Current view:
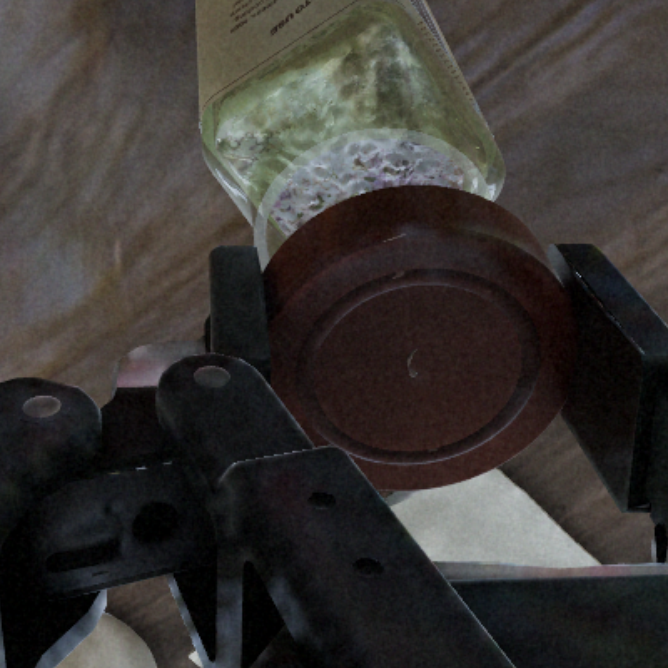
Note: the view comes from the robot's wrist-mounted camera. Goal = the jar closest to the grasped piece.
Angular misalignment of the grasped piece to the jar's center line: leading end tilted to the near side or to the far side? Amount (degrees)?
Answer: Far side, 2 degrees
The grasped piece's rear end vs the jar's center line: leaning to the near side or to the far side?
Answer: Near side
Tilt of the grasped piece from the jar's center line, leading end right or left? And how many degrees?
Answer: Left, 1 degree
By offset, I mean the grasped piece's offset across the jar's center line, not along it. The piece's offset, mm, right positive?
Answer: 1 mm
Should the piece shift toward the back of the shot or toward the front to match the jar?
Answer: Toward the front
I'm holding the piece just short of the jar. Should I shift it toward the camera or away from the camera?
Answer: I should shift it toward the camera.
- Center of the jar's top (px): [373, 232]
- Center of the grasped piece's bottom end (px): [400, 318]
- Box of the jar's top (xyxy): [254, 128, 494, 325]
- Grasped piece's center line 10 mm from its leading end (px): [413, 361]
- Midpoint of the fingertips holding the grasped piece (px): [391, 303]
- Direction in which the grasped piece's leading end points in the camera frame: [0.01, -0.49, 0.87]
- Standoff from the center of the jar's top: 20 mm
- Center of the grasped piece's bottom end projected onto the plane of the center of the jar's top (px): [379, 240]
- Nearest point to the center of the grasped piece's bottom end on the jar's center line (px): [394, 309]
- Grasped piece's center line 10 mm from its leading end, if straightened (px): [413, 363]
